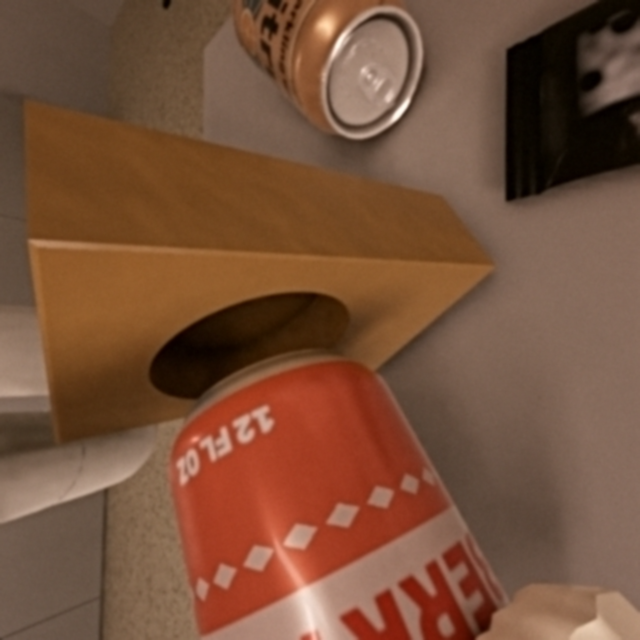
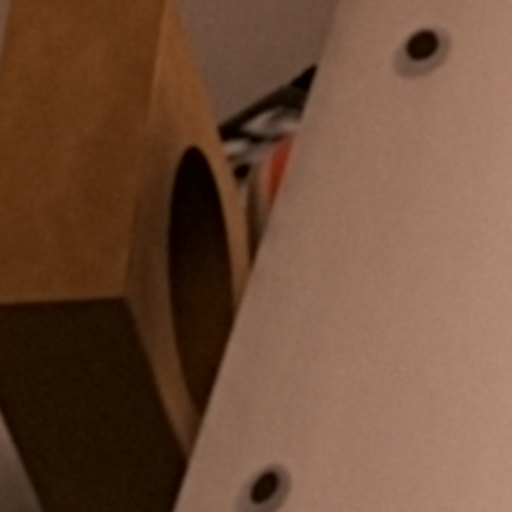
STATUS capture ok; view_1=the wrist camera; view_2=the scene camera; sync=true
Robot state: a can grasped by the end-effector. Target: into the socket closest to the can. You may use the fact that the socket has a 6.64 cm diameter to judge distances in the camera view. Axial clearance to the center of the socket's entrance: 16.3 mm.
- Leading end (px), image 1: [272, 397]
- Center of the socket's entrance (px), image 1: [258, 353]
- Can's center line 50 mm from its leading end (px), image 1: [341, 579]
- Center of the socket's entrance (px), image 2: [201, 282]
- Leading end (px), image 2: [267, 273]
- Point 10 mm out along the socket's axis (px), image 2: [242, 280]
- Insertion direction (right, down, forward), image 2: [-0.97, 0.06, 0.25]
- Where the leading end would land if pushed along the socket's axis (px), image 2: [201, 277]
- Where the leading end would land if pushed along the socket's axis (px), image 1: [257, 352]
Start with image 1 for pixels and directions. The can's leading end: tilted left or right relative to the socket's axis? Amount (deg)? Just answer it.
Left, 2°
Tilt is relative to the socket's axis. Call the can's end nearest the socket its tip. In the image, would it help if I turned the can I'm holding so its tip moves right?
Yes
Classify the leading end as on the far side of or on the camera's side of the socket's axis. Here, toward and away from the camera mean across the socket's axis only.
Camera's side
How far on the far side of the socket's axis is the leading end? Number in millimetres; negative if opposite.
-1.2
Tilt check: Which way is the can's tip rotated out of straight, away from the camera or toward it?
The tip is rotated 4° away from the camera.
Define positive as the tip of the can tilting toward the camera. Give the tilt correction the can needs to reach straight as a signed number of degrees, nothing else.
4
